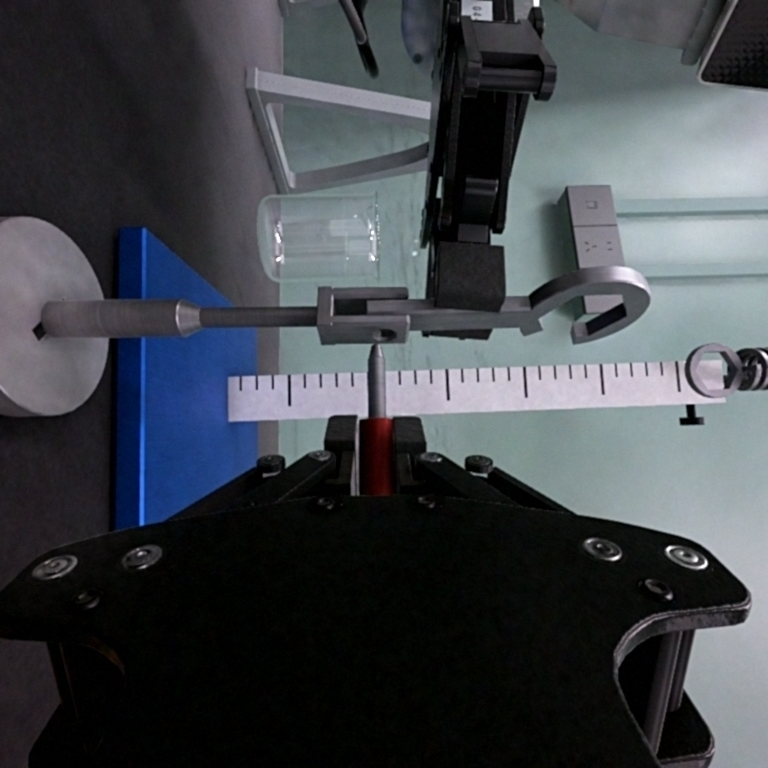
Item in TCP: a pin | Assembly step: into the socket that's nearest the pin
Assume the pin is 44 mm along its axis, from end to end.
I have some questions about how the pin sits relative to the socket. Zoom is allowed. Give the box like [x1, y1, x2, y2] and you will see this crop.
[300, 310, 450, 460]
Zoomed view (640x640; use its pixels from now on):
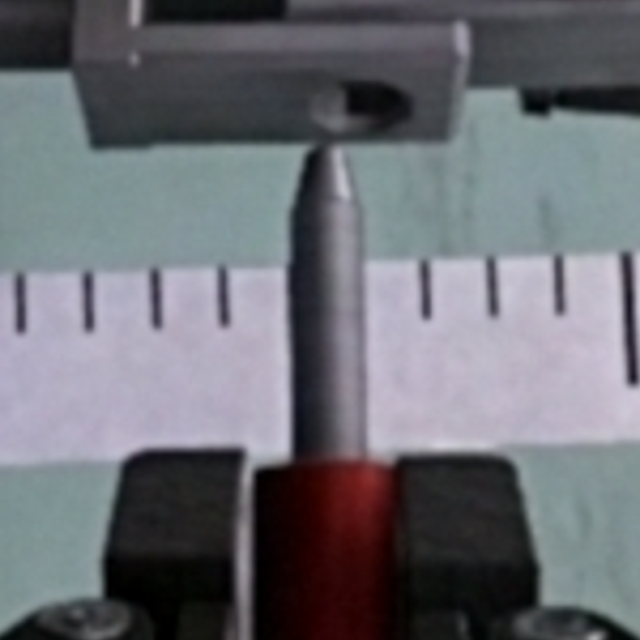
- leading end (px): (325, 149)
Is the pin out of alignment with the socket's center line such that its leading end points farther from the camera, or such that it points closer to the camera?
closer
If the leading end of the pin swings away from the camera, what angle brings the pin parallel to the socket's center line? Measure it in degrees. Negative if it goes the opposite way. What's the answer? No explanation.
10
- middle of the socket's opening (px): (361, 106)
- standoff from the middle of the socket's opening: 3 mm
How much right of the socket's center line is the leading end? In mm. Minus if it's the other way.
-3
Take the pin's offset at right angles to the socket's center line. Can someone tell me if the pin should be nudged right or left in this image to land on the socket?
It should be nudged right.
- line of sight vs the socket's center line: 60°
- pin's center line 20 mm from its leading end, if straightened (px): (328, 430)
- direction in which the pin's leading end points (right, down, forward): [-0.02, -0.97, 0.24]
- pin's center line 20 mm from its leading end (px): (328, 444)
